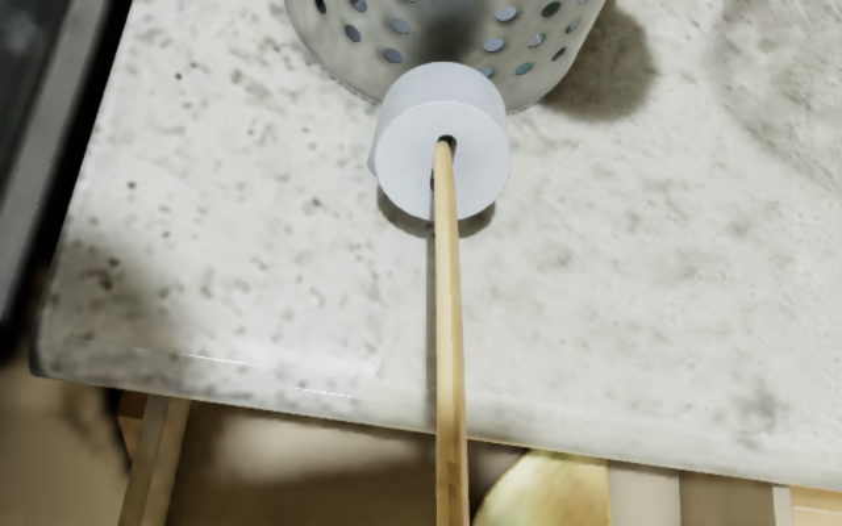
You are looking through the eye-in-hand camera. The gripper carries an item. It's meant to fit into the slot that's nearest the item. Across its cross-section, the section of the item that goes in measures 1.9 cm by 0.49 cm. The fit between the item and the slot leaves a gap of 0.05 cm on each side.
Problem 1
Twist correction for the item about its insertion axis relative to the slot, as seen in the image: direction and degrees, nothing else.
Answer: clockwise 16°

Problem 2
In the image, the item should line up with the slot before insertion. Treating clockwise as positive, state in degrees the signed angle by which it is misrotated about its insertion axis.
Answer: -16°

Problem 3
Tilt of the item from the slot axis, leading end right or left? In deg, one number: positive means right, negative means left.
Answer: 0

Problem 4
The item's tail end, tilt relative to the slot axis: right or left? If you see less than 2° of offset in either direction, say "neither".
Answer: neither

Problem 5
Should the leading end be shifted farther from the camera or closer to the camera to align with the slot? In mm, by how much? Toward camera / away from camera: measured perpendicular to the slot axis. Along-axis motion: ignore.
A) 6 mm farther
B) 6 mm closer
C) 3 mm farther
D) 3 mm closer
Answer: C
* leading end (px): [444, 161]
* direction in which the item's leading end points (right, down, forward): [0.02, -0.58, 0.82]
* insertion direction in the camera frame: [0.02, -0.57, 0.82]
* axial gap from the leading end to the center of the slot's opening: 3 mm
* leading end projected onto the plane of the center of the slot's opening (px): [444, 156]
